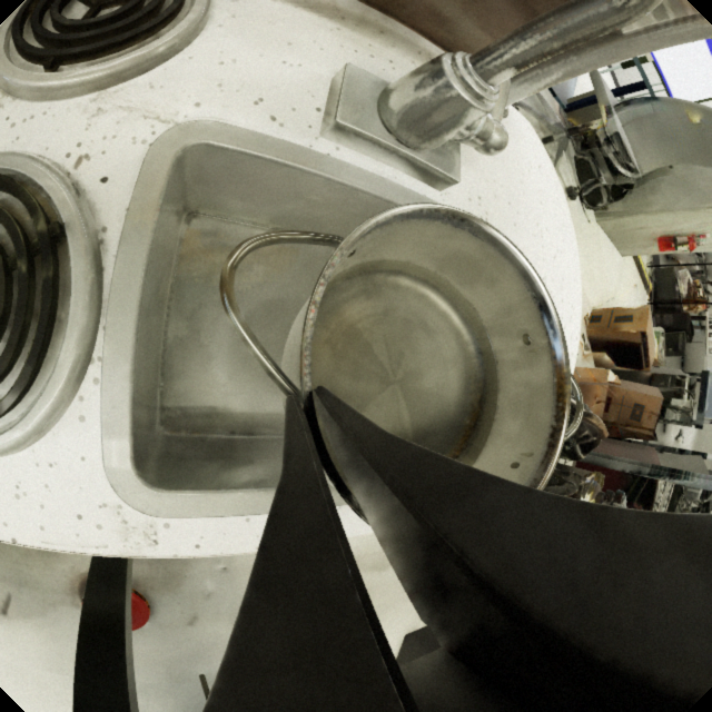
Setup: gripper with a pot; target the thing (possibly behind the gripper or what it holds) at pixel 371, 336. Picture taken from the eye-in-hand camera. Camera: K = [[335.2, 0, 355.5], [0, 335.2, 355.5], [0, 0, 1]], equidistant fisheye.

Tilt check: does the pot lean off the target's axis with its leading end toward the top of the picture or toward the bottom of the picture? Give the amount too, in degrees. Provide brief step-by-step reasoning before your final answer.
Leading end at [394, 383]
50 mm back along its center line: [461, 372]
If it were straight, that would be at [471, 398]
The difference has a component of 24.9 px toward the top of the picture
At about 2.6 px/mm, that's 24.9 / 2.6 = 9.6 mm
Its back end leans asin(9.6 / 50) = 11° that way, so its leading end points toward the bottom of the picture
=> down, 11°
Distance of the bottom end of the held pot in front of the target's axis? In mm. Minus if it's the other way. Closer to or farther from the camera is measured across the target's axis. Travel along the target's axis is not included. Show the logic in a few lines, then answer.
Leading end at [394, 383], target at [371, 336]
Gap along the axis ≈ 13.1 mm
Pushed straight in, it lands at [379, 380]
Its miss has a component of 13.4 px away from the viewer
Scale that way ≈ 1.56 px/mm
Offset = 13.4 / 1.56 = 8.6 mm
=> -8.6
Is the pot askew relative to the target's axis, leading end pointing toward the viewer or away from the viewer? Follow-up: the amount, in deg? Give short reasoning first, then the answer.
If it were straight, the pot would be seen about 38° from end-on
It's seen about 31° from end-on
Its back end leans 38 - 31 = 7° toward the viewer, so its leading end points away from the viewer
=> away, 7°
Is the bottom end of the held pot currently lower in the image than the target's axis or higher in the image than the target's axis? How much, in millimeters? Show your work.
Leading end at [394, 383], target at [371, 336]
Gap along the axis ≈ 13.1 mm
Pushed straight in, it lands at [379, 380]
Its miss has a component of 42.3 px toward the bottom of the picture
Scale that way ≈ 1.9 px/mm
Offset = 42.3 / 1.9 = 22.3 mm
=> lower, 22.3 mm
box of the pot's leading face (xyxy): [292, 284, 470, 485]
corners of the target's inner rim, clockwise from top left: [181, 138], [502, 253], [482, 460], [134, 489]
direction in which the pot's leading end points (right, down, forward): [-0.41, 0.15, 0.90]
